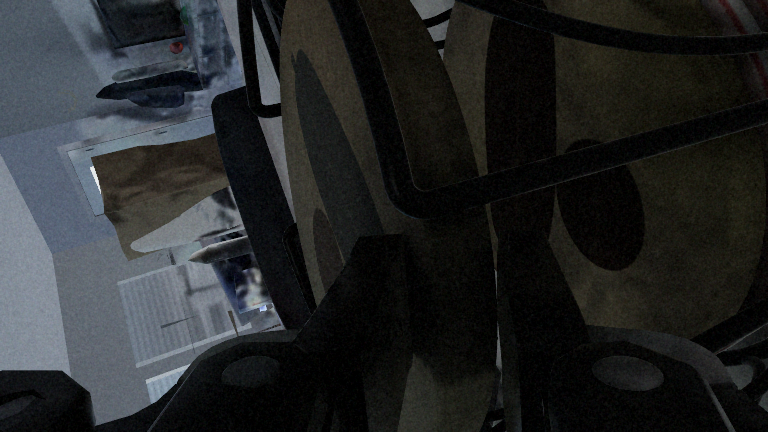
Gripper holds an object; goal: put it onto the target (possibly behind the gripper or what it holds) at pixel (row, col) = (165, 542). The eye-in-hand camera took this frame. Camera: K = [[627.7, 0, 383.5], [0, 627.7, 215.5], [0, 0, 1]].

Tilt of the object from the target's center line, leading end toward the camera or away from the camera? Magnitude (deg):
1 degree away

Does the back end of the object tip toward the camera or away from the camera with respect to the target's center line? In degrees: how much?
1 degree toward

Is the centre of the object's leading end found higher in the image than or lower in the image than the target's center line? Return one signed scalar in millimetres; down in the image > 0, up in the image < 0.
-0.9

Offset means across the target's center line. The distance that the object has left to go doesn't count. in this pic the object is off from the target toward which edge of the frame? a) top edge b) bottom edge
a

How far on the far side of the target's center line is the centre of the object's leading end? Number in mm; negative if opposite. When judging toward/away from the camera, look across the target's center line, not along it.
-0.1

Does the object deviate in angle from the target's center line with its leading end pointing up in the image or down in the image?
down

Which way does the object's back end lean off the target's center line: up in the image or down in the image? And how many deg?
6 degrees up

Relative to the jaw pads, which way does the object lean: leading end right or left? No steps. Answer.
right
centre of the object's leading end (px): [380, 213]
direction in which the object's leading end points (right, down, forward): [0.93, -0.19, 0.30]
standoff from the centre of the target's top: 40.5 mm
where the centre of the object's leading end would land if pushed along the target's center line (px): [541, 162]
